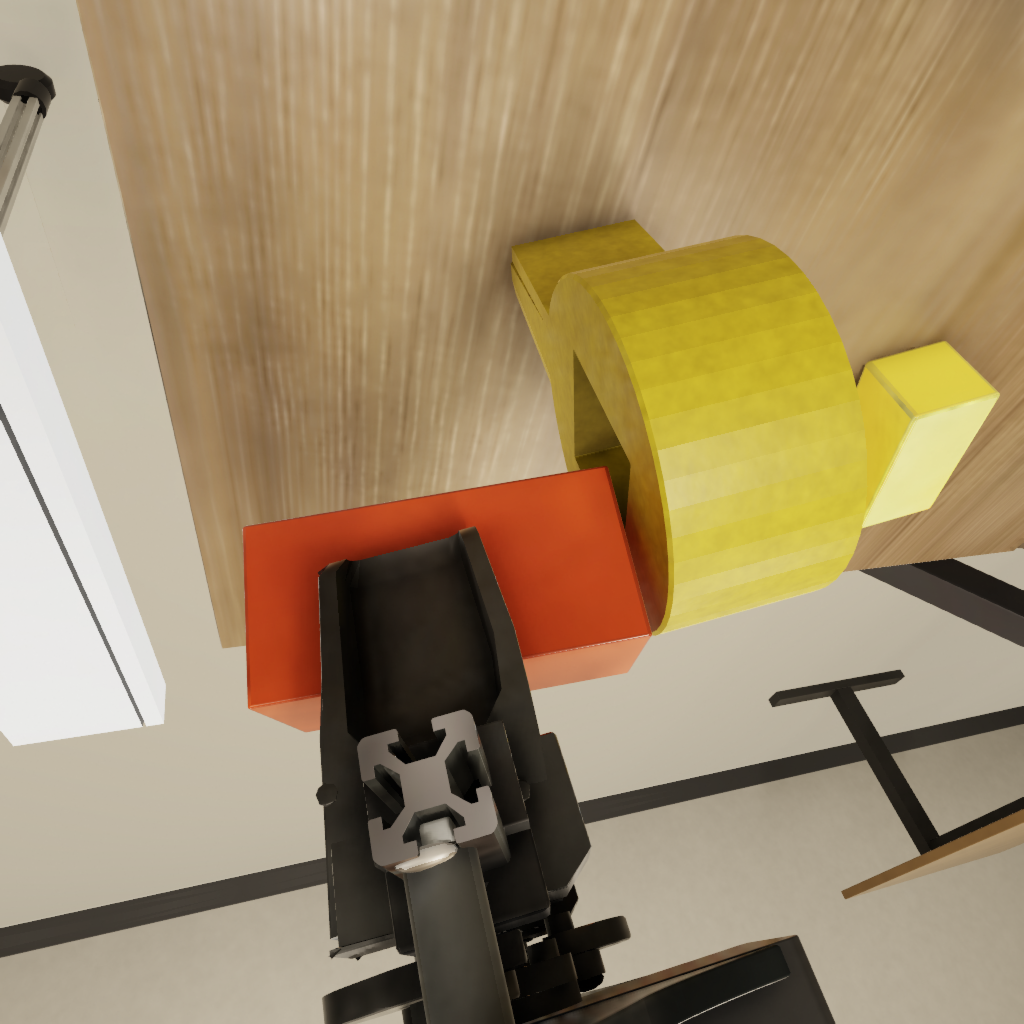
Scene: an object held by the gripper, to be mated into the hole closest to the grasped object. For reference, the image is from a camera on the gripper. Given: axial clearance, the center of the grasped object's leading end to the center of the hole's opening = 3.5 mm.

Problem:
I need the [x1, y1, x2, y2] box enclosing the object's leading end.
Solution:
[594, 463, 653, 674]
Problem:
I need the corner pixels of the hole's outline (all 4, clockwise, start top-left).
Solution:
[572, 347], [630, 463], [622, 567], [574, 456]
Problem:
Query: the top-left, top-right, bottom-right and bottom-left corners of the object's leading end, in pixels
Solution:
[608, 463], [653, 635], [629, 674], [594, 530]
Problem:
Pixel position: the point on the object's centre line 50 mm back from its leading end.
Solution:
[335, 625]
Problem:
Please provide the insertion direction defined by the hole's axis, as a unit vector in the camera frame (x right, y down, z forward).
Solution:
[0.96, -0.25, 0.09]
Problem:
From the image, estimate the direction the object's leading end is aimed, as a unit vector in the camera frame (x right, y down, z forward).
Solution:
[0.98, -0.17, 0.05]
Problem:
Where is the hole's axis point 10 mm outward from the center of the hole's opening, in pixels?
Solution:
[547, 472]
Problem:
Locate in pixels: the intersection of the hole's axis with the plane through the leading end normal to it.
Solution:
[580, 464]
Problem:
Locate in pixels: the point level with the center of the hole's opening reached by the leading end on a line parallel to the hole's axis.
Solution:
[638, 569]
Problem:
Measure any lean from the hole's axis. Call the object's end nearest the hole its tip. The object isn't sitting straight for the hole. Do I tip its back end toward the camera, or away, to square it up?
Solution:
Toward
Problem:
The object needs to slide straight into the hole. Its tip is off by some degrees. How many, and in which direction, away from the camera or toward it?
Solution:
2 degrees, toward the camera.
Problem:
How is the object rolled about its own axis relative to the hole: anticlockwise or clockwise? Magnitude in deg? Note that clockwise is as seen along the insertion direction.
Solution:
clockwise, 14°
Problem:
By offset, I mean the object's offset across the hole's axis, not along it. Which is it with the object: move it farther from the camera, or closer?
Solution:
Move it farther from the camera, 7.8 mm.
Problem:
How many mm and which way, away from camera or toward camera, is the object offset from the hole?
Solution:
7.8 mm toward the camera.
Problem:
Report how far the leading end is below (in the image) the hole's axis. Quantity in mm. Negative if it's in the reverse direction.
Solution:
21.1
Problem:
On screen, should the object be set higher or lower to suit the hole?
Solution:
higher
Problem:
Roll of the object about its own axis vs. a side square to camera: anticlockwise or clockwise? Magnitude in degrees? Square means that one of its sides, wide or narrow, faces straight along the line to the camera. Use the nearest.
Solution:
anticlockwise, 18°
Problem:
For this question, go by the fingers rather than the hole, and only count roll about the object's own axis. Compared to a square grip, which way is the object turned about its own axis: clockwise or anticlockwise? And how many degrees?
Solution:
clockwise, 9°
